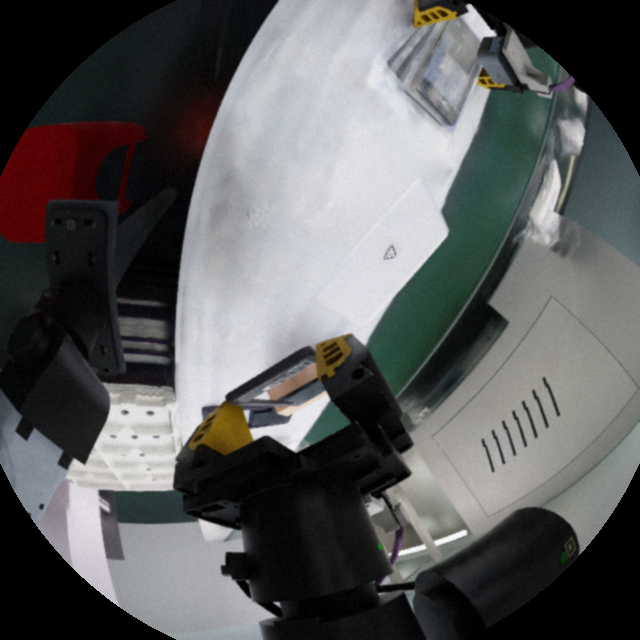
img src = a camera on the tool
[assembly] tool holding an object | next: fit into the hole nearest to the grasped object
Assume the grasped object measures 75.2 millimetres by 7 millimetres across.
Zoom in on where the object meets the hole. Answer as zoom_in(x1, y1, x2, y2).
zoom_in(220, 300, 390, 470)
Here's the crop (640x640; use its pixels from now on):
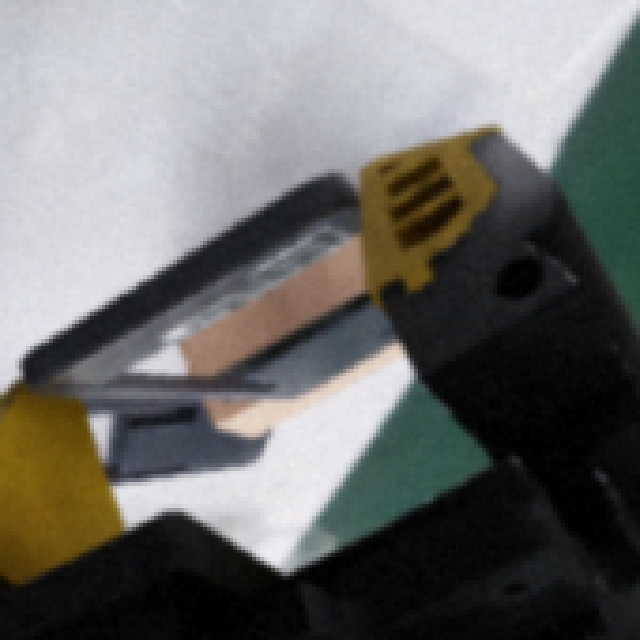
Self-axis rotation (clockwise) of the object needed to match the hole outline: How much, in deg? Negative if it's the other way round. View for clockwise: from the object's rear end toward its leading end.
-1
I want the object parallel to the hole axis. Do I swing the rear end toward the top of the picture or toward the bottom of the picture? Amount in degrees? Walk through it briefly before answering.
Leading end at [383, 339]
50 mm back along its center line: [342, 331]
If it were straight, that would be at [350, 308]
The difference has a component of 22.3 px toward the bottom of the picture
At about 3.33 px/mm, that's 22.3 / 3.33 = 6.7 mm
Its rear end leans asin(6.7 / 50) = 8° that way, so its leading end points toward the top of the picture
So: 8° up
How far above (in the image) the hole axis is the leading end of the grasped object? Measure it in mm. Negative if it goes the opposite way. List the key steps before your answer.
Leading end at [383, 339], hole at [327, 330]
Gap along the axis ≈ 5.9 mm
Pushed straight in, it lands at [386, 342]
Its miss has a component of 14.8 px toward the bottom of the picture
Scale that way ≈ 2.76 px/mm
Offset = 14.8 / 2.76 = 5.4 mm
So: -5.4
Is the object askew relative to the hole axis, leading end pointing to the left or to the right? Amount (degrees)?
3° right
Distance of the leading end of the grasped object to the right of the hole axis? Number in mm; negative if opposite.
21.1
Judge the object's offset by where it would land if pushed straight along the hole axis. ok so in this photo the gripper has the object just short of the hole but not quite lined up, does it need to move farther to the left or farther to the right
farther to the left
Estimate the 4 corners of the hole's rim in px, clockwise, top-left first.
[228, 370], [416, 263], [430, 286], [240, 393]
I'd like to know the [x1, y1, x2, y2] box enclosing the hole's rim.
[228, 263, 430, 393]
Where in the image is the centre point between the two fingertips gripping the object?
[212, 297]
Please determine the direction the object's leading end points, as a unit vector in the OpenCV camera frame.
[0.25, 0.33, 0.91]
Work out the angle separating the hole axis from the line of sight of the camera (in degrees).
19
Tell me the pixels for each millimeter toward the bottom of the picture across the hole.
2.7
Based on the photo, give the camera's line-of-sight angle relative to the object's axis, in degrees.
14
